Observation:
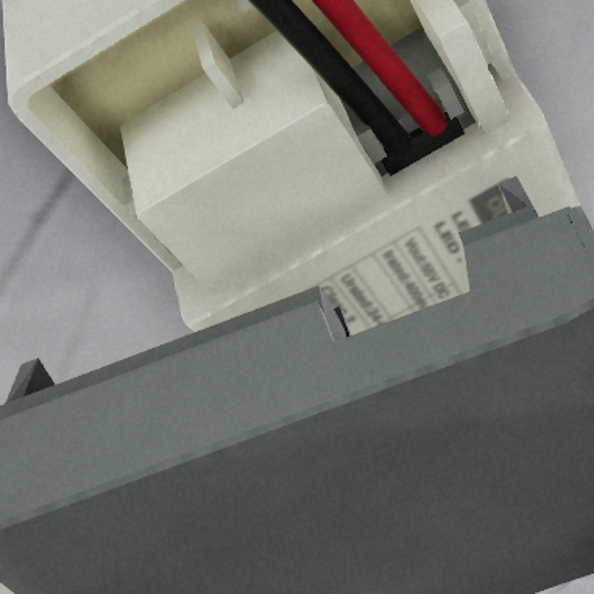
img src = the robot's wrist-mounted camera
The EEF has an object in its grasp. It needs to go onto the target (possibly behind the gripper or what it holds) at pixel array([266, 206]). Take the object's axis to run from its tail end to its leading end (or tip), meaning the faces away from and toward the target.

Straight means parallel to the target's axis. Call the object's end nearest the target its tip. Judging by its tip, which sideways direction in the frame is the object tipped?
Right
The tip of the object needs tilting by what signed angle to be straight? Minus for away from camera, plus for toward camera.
+5°
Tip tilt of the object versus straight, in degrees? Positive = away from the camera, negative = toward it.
+5°
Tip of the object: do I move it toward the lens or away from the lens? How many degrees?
Toward the lens, 5°
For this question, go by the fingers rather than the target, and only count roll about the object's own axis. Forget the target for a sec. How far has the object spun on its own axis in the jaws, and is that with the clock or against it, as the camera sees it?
14 degrees with the clock
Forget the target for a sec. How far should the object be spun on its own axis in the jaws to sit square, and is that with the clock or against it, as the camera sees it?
14 degrees against the clock
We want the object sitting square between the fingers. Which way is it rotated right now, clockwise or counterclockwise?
Right now it's rotated clockwise, by 14°.
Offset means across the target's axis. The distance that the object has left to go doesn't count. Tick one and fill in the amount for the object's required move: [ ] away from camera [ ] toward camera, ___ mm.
Away from camera, 3 mm
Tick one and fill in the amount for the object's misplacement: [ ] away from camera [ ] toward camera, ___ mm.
Toward camera, 3 mm
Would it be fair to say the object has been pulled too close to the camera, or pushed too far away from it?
pulled
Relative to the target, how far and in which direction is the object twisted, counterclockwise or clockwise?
It's twisted 8° clockwise.
